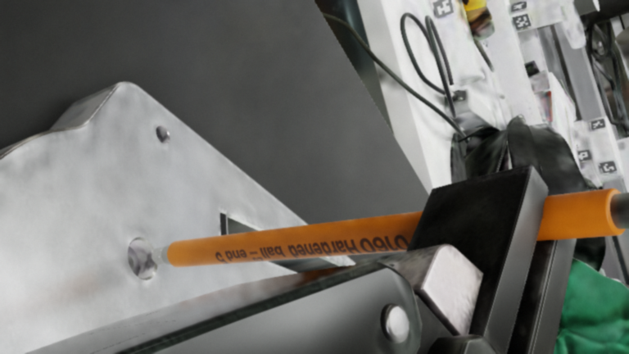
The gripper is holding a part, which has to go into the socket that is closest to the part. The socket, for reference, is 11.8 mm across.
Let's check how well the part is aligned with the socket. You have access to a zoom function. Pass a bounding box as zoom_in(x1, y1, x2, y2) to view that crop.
zoom_in(110, 220, 240, 350)
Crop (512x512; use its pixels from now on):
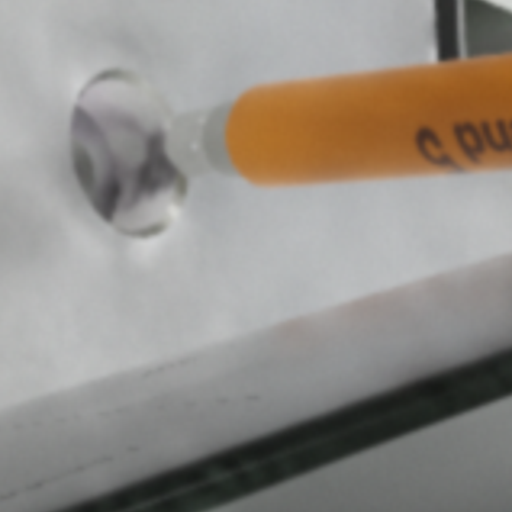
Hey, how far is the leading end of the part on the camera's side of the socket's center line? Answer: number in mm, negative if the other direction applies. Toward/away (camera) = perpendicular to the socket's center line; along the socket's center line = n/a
0
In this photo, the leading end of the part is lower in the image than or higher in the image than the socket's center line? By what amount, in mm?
1 mm lower
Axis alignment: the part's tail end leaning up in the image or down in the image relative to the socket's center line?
down
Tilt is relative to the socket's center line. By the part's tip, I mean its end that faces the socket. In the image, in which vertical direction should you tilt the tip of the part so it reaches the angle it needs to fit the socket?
Down
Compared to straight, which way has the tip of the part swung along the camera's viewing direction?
Away from the camera
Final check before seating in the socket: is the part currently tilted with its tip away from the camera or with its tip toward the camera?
It is tilted with its tip 21° away from the camera.
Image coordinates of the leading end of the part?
[186, 143]
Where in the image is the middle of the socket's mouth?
[130, 152]
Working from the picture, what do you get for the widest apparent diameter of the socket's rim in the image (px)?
156
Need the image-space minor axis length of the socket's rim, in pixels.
102
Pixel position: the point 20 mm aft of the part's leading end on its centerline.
[336, 128]
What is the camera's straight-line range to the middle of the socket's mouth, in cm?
23.2 cm
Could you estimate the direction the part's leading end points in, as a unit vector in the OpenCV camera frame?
[-0.68, 0.13, 0.72]
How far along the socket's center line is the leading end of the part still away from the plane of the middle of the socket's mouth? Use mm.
5 mm
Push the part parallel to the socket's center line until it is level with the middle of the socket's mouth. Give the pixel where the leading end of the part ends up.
[136, 158]
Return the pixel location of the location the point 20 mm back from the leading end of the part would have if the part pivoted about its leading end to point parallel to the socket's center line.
[399, 80]
